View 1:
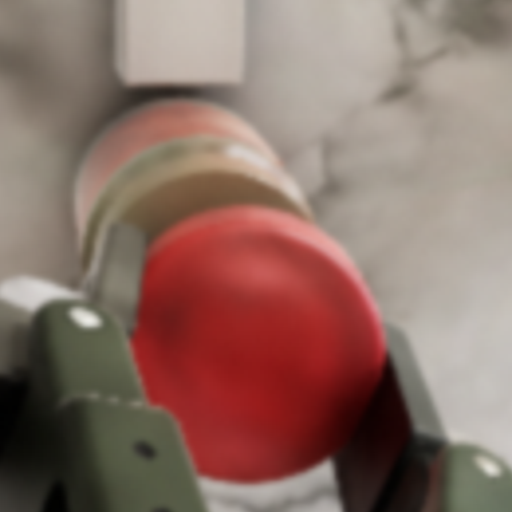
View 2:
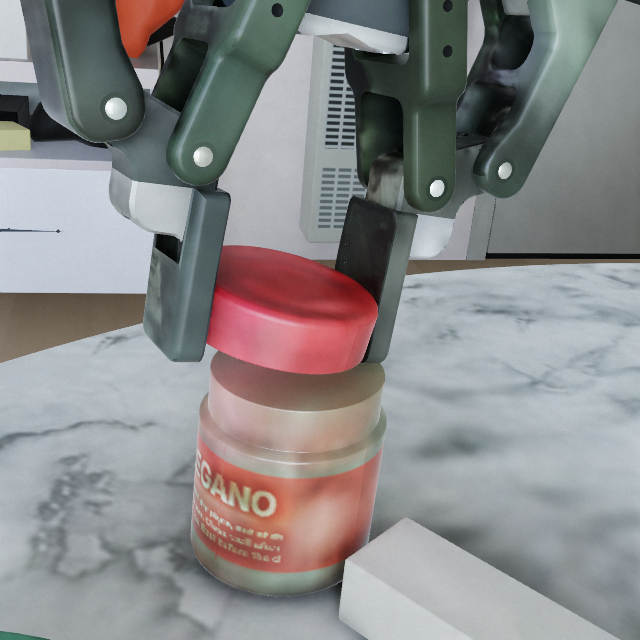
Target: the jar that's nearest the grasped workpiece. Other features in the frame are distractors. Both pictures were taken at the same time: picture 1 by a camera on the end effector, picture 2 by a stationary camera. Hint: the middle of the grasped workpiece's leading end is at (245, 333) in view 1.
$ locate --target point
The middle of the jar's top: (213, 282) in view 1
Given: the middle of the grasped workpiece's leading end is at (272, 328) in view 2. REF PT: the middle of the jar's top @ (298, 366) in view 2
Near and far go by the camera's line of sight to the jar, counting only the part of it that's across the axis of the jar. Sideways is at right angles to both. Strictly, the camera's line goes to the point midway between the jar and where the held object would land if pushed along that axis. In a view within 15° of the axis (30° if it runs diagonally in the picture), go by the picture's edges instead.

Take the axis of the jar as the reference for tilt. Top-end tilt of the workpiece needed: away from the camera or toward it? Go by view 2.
The top end needs tilting 1.9° toward the camera.
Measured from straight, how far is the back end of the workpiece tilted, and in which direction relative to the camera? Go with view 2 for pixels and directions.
1.9°, away from the camera
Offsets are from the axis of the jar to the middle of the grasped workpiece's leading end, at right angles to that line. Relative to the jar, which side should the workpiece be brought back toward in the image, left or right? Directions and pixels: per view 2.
Right
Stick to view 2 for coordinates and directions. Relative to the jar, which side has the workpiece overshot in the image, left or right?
Left
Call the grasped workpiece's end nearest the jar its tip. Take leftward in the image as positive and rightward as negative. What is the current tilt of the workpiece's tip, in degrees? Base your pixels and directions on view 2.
10.7°
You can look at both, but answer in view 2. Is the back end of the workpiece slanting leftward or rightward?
It slants rightward.
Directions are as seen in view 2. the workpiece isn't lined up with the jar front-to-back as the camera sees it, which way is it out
back, away from the camera
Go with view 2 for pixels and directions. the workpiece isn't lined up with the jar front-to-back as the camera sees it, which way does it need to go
forward, toward the camera
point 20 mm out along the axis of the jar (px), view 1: (238, 333)
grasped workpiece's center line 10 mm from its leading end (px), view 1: (250, 354)
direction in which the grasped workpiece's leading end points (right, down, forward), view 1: [-0.07, -0.20, 0.98]
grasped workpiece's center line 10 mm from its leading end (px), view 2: (283, 289)
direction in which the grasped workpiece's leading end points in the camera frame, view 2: [-0.27, 0.89, 0.37]
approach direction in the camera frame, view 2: [-0.08, 0.91, 0.41]
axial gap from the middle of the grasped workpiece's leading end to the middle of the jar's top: 9.0 mm
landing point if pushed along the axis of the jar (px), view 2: (270, 362)
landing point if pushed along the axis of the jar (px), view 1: (234, 310)
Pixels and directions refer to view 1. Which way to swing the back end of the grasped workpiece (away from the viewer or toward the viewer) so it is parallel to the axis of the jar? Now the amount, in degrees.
9.8° away
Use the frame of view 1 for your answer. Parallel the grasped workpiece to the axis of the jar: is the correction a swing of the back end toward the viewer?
no
